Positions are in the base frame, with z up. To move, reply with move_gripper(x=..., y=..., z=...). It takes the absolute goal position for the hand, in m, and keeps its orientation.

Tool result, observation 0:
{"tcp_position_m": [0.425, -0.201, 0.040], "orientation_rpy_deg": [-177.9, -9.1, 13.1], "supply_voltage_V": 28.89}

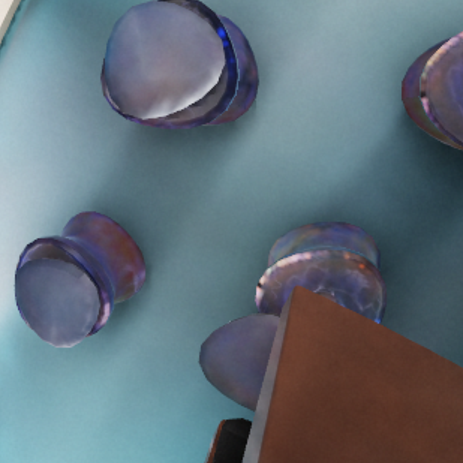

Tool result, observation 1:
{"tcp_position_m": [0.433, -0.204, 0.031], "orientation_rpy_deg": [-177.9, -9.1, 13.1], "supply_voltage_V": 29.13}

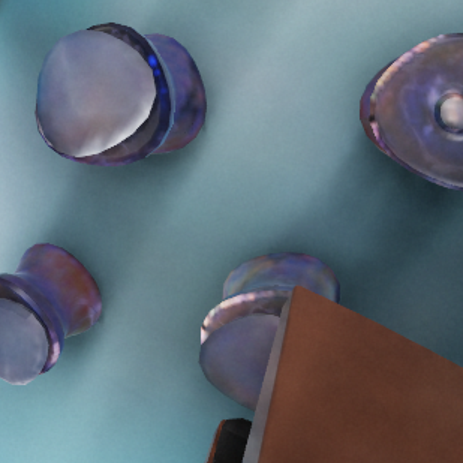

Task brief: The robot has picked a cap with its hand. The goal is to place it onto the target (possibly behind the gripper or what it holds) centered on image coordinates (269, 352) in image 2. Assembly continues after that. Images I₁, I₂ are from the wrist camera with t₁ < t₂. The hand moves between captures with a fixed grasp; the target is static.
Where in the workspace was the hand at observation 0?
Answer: [0.425, -0.201, 0.040]
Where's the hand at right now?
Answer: [0.433, -0.204, 0.031]
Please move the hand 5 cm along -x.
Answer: move_gripper(x=0.383, y=-0.204, z=0.031)
